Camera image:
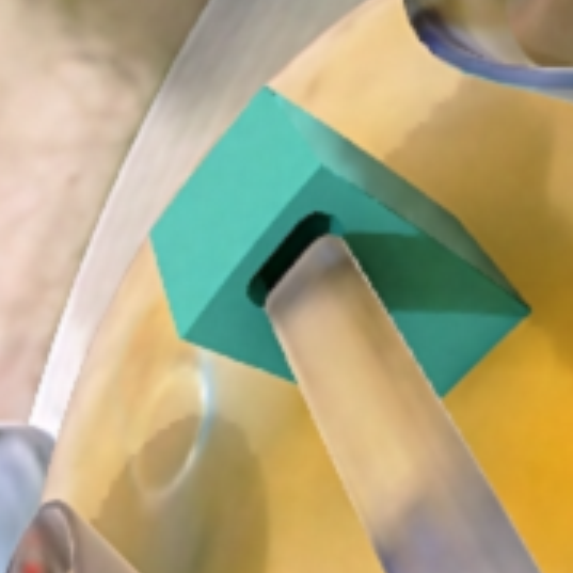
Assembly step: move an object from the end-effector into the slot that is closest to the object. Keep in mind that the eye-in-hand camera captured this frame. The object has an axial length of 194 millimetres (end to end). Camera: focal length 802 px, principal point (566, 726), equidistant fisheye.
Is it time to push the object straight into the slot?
Not yet. Shift the object 2.6 mm towards the camera. Then guide it straight in.
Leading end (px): (305, 276)
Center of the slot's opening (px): (294, 261)
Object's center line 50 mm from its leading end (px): (412, 481)
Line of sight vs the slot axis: 35.0 degrees
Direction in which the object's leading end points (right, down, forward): [-0.46, -0.84, 0.28]
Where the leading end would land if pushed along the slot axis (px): (302, 271)
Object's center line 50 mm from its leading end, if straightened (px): (413, 478)
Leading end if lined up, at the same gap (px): (297, 267)
